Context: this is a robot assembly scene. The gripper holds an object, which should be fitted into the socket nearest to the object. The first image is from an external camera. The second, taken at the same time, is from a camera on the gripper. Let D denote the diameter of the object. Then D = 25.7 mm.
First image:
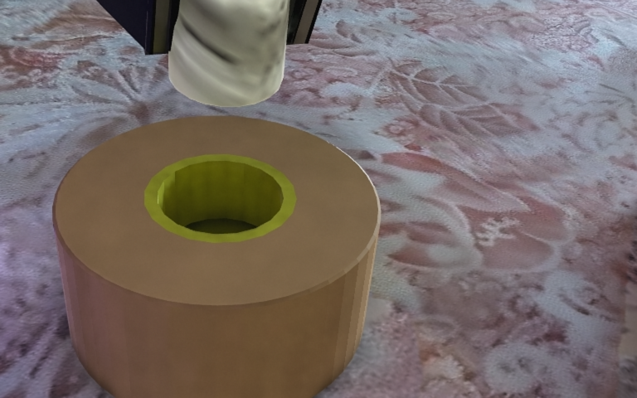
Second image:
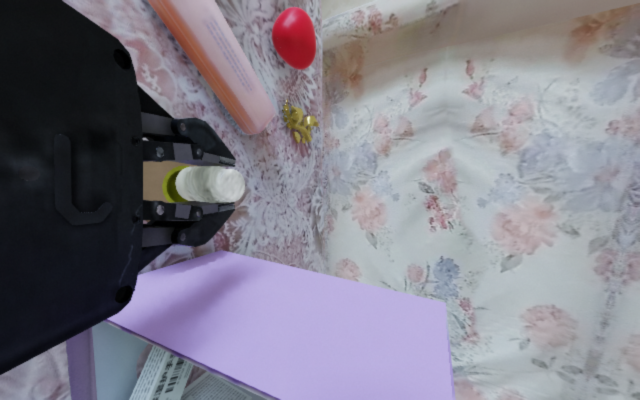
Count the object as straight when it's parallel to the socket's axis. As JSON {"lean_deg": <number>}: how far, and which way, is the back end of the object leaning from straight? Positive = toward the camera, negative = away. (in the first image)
{"lean_deg": 2}
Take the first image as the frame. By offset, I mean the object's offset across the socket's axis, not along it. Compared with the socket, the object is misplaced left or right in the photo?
Right
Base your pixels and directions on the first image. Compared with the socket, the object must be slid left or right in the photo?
Left
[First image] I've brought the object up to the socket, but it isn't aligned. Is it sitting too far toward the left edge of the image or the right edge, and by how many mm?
The right edge, 0.9 mm
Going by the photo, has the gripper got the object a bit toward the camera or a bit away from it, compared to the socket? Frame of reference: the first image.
A bit away from the camera, 9.8 mm.
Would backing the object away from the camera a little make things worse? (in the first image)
Yes
